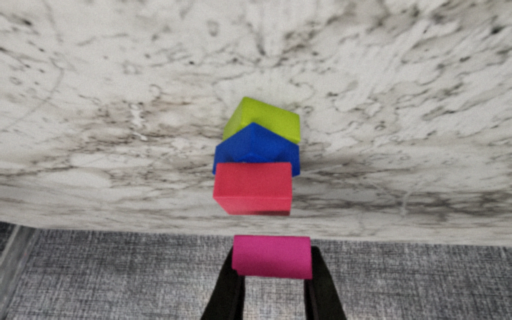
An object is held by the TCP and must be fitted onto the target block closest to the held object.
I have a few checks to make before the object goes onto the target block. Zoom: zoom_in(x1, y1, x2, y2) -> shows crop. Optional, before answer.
zoom_in(180, 130, 370, 320)
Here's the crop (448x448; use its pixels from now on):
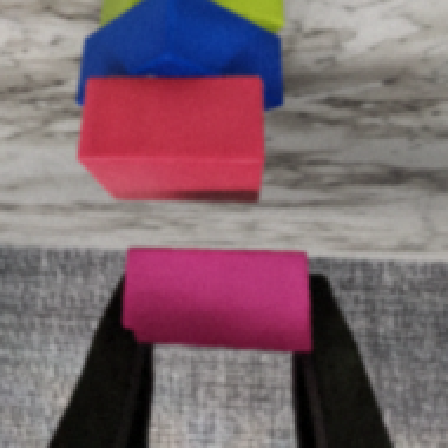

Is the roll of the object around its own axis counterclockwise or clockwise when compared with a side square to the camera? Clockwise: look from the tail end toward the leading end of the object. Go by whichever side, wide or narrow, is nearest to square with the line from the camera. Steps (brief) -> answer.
Across its leading end, its midline runs from (148, 252) to (306, 256)
Square to the camera, that would run from (146, 251) to (305, 257)
So it's rolled about 7° counterclockwise
Answer: counterclockwise

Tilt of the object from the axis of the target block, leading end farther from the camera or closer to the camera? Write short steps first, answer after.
If it were straight, the object would be seen about 83° from end-on
It's seen about 87° from end-on
Its tail end leans 87 - 83 = 4° farther from the camera, so its leading end points closer to the camera
Answer: closer

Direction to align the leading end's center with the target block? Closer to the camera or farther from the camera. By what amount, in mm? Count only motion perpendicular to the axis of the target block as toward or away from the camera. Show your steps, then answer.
Leading end at (225, 254), target block at (177, 184)
Gap along the axis ≈ 10.7 mm
Pushed straight on, it lands at (225, 197)
Its miss has a component of 10.8 px farther from the camera
Scale that way ≈ 1.23 px/mm
Offset = 10.8 / 1.23 = 8.8 mm
Answer: 8.8 mm closer

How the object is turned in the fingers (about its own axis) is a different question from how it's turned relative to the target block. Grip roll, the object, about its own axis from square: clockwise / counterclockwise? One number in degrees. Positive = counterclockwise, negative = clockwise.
6

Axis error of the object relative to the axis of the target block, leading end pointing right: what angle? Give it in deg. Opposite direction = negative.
0
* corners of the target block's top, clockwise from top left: (73, 160), (266, 163), (260, 204), (112, 201)
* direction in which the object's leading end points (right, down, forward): [0.04, -0.93, 0.37]
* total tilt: 4 deg
